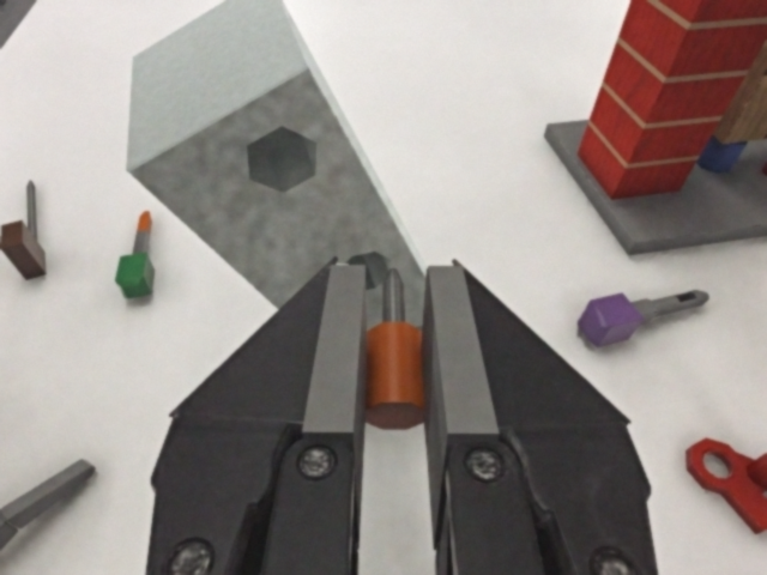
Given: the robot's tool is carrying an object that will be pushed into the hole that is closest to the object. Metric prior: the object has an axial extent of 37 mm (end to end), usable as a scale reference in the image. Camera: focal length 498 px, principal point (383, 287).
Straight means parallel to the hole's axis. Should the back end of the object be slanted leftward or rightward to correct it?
It should be slanted rightward.

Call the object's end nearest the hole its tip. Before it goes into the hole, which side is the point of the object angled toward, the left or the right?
It's angled toward the right.
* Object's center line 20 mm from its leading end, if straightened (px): (421, 336)
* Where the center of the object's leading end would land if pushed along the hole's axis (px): (387, 257)
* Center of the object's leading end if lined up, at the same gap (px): (369, 285)

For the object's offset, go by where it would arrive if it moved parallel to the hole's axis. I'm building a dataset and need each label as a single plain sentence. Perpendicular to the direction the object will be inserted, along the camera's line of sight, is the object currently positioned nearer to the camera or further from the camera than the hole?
It is positioned nearer to the camera.

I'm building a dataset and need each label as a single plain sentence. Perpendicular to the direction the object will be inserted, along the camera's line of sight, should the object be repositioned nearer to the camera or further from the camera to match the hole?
It should be repositioned further from the camera.
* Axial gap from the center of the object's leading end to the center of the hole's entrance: 4 mm
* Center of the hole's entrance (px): (364, 273)
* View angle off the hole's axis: 49°
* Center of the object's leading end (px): (393, 269)

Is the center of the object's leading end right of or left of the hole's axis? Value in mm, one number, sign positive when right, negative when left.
7
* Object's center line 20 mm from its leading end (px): (394, 341)
